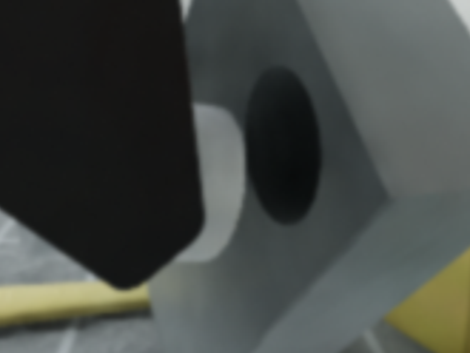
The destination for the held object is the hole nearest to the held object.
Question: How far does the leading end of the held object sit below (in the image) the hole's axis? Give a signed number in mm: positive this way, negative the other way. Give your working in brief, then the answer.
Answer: Leading end at (210, 183), hole at (278, 145)
Gap along the axis ≈ 9.0 mm
Pushed straight in, it lands at (273, 176)
Its miss has a component of 29.9 px down in the image
Scale that way ≈ 7.67 px/mm
Offset = 29.9 / 7.67 = 3.9 mm
Final answer: 3.9
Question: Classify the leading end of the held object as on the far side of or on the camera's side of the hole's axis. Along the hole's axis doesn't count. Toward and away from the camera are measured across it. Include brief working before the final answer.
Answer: Leading end at (210, 183), hole at (278, 145)
Gap along the axis ≈ 9.0 mm
Pushed straight in, it lands at (273, 176)
Its miss has a component of 7.9 px away from the camera
Scale that way ≈ 3.45 px/mm
Offset = 7.9 / 3.45 = 2.3 mm
Final answer: Far side
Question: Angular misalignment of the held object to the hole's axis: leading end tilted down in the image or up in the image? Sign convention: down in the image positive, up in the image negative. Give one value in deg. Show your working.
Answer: Leading end at (210, 183)
10 mm back along its center line: (132, 176)
If it were straight, that would be at (131, 191)
The difference has a component of 15.2 px up in the image
At about 8.48 px/mm, that's 15.2 / 8.48 = 1.8 mm
Its back end leans asin(1.8 / 10) = 10° that way, so its leading end points down in the image
Final answer: 10
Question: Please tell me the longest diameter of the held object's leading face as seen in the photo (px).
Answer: 153
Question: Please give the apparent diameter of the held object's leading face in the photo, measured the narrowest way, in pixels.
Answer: 64
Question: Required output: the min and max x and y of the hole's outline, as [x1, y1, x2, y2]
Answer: [245, 65, 320, 225]
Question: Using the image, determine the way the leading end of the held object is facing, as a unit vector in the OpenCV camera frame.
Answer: [0.87, 0.13, 0.48]
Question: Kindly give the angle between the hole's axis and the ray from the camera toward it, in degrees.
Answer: 63
